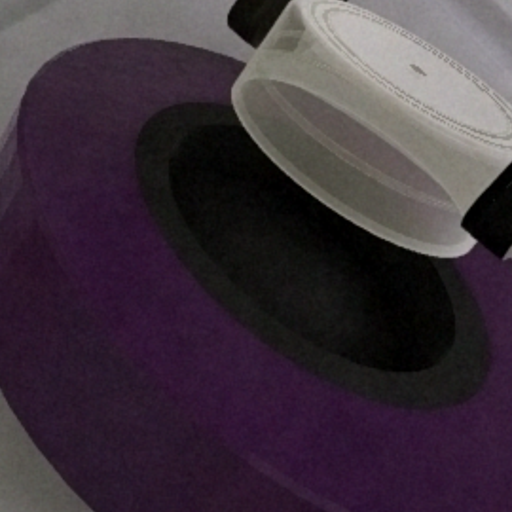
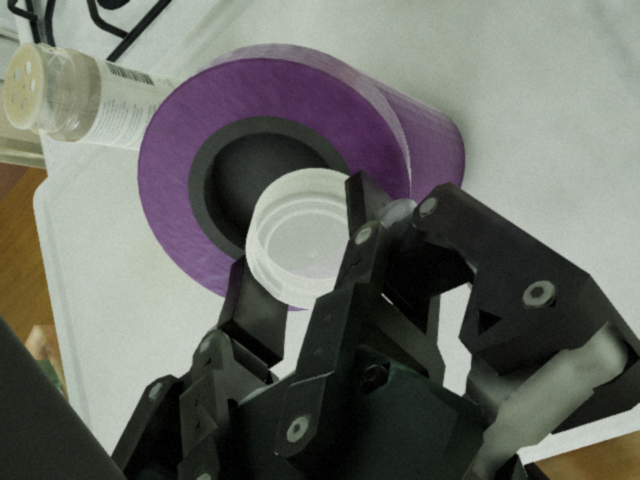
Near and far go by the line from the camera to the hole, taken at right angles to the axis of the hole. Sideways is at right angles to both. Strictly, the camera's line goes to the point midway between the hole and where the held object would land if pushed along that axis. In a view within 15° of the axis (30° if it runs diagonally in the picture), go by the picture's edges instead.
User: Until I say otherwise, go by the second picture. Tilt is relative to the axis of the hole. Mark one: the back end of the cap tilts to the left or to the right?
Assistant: right

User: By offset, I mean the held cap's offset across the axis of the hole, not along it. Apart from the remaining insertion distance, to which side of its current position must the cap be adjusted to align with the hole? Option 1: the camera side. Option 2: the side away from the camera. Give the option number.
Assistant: 1

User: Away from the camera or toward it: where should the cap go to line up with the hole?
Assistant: Toward it

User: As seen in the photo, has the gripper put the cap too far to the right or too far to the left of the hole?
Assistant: It has put it too far to the right.
